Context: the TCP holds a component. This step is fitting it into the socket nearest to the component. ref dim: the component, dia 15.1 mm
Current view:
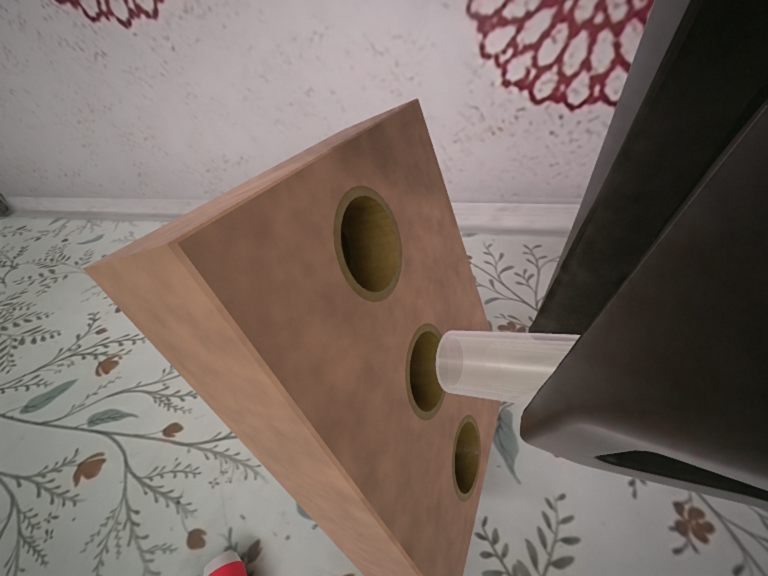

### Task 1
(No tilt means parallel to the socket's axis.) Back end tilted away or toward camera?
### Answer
toward
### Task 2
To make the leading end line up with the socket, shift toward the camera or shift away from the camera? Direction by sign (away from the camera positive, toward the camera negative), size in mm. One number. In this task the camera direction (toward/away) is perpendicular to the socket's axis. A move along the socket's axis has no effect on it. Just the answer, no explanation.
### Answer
-7.8
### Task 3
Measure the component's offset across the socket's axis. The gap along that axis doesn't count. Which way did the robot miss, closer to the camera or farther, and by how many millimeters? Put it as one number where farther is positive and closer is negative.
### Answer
+7.8 mm
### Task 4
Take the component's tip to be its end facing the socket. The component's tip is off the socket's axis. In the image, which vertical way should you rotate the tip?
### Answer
Down
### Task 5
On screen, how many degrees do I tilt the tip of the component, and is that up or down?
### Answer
2.3°, down
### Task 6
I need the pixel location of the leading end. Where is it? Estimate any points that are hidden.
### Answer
(451,361)
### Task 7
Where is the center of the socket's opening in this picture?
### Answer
(429,370)
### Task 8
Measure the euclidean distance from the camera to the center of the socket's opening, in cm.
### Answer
8.4 cm
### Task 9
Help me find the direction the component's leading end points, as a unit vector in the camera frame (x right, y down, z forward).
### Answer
[-0.77, 0.05, 0.63]
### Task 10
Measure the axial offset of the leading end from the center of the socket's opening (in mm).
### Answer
2.2 mm
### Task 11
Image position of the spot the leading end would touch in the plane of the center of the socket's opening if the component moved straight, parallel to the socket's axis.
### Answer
(443,360)
